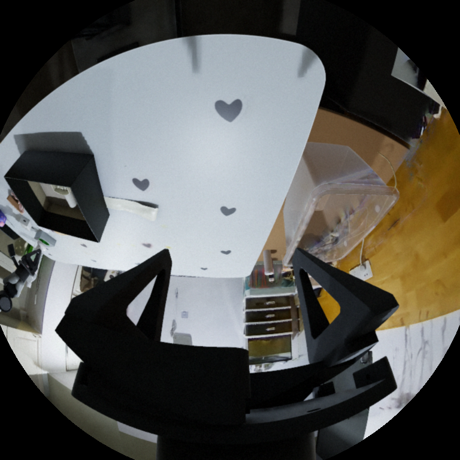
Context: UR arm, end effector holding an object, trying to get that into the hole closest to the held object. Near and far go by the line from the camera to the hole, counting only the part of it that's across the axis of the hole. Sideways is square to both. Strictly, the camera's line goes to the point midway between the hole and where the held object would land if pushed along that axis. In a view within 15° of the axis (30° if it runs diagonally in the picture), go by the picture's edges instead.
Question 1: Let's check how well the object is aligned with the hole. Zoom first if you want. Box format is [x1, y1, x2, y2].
[0, 210, 100, 310]
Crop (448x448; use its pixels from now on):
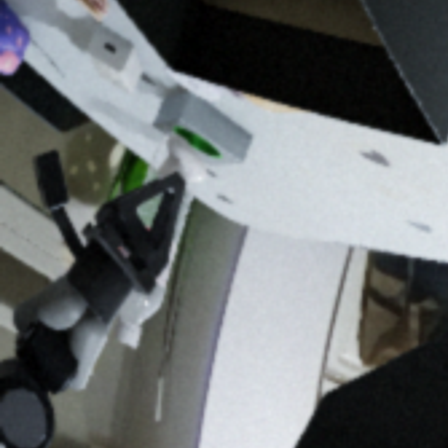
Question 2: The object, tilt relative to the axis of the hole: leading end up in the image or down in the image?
Down
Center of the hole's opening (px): (197, 142)
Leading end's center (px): (189, 154)
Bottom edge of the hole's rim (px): (219, 155)
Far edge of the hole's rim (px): (195, 147)
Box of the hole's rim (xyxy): [175, 127, 219, 156]
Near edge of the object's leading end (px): (193, 147)
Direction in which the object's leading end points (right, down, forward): [0.03, -0.63, 0.77]
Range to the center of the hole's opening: 81.1 cm
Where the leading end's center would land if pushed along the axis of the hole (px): (194, 140)
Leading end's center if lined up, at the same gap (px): (192, 156)
